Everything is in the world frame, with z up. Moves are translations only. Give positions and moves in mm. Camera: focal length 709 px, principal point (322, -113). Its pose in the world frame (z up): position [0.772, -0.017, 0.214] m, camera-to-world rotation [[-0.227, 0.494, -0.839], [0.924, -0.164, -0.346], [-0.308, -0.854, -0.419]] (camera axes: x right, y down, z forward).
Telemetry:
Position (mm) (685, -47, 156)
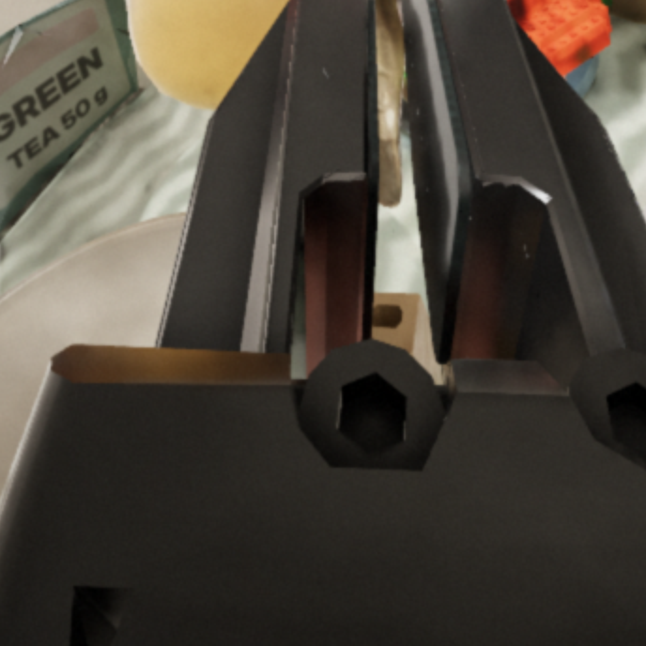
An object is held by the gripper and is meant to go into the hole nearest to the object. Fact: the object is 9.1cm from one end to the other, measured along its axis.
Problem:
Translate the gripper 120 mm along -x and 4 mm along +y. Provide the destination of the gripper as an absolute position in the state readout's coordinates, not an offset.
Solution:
(565, -43, 156)

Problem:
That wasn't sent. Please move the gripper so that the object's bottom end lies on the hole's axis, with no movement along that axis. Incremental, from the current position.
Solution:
(8, -7, 0)
